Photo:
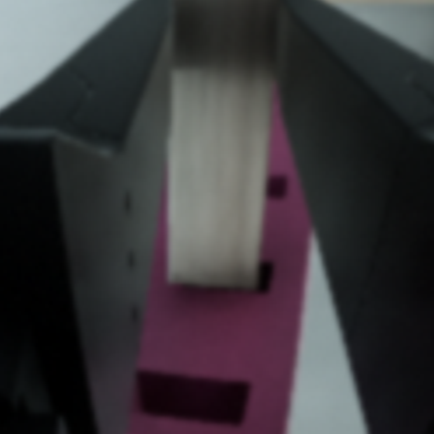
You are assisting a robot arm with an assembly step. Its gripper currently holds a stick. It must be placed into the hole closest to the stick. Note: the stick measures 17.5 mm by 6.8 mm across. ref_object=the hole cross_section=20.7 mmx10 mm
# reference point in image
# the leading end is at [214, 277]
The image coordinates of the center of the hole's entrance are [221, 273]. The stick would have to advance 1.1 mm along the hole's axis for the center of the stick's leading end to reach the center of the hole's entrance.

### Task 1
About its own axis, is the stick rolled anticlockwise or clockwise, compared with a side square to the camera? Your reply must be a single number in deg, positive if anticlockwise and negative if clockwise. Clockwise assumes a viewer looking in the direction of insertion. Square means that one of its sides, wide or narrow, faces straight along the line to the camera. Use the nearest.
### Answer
-1
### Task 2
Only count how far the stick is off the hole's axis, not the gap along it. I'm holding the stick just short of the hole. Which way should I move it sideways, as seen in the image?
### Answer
Right.
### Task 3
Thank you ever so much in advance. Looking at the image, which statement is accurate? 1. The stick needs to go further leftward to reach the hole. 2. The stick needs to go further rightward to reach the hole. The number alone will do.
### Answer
2
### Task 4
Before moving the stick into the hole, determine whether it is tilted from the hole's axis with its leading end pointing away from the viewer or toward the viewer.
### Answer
Away
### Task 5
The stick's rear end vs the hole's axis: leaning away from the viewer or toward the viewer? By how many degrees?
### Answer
Toward, 4°
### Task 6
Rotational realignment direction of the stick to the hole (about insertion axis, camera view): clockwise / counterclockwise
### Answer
clockwise
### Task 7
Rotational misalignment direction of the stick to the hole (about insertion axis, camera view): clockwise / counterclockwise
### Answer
counterclockwise
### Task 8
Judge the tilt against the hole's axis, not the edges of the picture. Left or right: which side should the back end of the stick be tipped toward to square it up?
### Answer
Left
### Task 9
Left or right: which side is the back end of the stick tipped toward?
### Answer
Right
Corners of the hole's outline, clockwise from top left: [178, 255], [274, 262], [268, 293], [167, 284]
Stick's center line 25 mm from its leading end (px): [218, 183]
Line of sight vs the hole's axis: 48°
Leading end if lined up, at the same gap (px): [221, 270]
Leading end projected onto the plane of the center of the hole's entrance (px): [214, 280]
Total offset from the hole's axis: 2.7 mm
